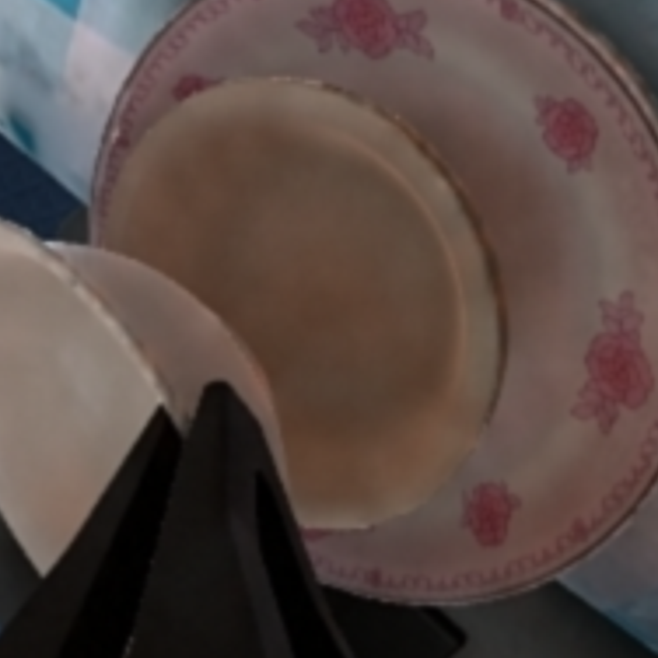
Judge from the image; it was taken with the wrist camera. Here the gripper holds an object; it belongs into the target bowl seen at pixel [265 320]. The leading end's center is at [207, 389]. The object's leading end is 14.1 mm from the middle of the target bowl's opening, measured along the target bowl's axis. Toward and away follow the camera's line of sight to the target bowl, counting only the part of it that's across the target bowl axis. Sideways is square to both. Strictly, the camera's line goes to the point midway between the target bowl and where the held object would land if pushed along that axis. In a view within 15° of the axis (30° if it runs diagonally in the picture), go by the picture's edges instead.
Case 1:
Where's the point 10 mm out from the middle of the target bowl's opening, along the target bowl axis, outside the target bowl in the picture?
[241, 332]
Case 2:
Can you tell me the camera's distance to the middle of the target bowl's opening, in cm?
17.6 cm
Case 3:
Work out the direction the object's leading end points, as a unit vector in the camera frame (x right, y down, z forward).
[0.71, -0.40, 0.58]
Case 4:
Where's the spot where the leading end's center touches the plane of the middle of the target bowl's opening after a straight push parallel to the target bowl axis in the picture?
[240, 370]
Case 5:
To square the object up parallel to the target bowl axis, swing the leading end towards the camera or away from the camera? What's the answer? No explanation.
Away
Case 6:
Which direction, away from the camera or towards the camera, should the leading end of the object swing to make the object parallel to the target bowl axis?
Away
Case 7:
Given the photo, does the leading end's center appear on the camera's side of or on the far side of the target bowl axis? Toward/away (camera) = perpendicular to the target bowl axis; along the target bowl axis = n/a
Far side
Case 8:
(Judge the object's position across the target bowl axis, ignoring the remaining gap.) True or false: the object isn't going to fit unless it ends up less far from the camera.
True
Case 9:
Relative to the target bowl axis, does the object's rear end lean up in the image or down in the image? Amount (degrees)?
Down, 1°
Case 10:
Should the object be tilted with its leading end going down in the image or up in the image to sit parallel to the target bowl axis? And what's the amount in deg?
Down, 1°
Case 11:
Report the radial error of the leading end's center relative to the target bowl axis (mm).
18 mm
